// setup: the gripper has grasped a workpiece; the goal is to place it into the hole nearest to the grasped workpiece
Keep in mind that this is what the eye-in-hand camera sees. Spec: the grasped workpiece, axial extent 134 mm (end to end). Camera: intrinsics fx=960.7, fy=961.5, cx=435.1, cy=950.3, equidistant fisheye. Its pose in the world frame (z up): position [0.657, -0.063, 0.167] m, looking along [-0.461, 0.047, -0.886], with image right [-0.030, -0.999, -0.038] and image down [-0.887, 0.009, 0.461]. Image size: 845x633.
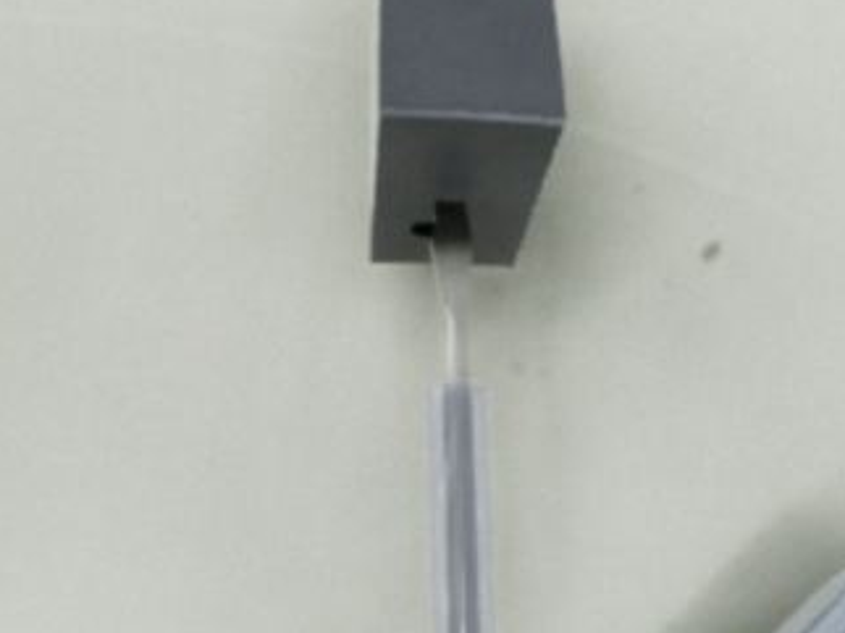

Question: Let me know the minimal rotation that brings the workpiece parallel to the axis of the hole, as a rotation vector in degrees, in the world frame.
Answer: [0, 2, 0]

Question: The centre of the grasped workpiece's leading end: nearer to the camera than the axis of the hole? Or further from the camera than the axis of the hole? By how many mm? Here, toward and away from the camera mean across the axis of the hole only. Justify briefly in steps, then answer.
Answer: Leading end at (450, 202), hole at (434, 229)
Gap along the axis ≈ 0.7 mm
Pushed straight in, it lands at (449, 197)
Its miss has a component of 31.8 px nearer to the camera
Scale that way ≈ 4.61 px/mm
Offset = 31.8 / 4.61 = 6.9 mm
Final answer: 6.9 mm nearer

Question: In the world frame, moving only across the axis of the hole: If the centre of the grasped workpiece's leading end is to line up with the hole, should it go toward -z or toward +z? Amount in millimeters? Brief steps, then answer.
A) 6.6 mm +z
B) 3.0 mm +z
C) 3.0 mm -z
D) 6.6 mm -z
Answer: Move to the right ≈ -1.8 mm, along [-0.01, -1.00, -0.03]
Move further from the camera ≈ 6.9 mm, along [-0.29, 0.03, -0.96]
z: -1.8 × -0.03 + 6.9 × -0.96 = -6.6 mm
Final answer: D

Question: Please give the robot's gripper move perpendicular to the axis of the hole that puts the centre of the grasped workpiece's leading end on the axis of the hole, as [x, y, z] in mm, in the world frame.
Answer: [-2.0, 1.9, -6.6]

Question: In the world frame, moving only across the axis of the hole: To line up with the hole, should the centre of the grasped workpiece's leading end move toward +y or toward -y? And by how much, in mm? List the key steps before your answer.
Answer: Move to the right ≈ -1.8 mm, along [-0.01, -1.00, -0.03]
Move further from the camera ≈ 6.9 mm, along [-0.29, 0.03, -0.96]
y: -1.8 × -1.0 + 6.9 × 0.03 = 2.0 mm
Final answer: 2.0 mm +y

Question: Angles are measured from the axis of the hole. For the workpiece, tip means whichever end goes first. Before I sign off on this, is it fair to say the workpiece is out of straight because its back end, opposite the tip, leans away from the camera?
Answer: Yes

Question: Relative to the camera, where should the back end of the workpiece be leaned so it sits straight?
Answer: Toward the camera
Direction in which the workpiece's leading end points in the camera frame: [-0.03, -0.98, -0.21]
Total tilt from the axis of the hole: 2°
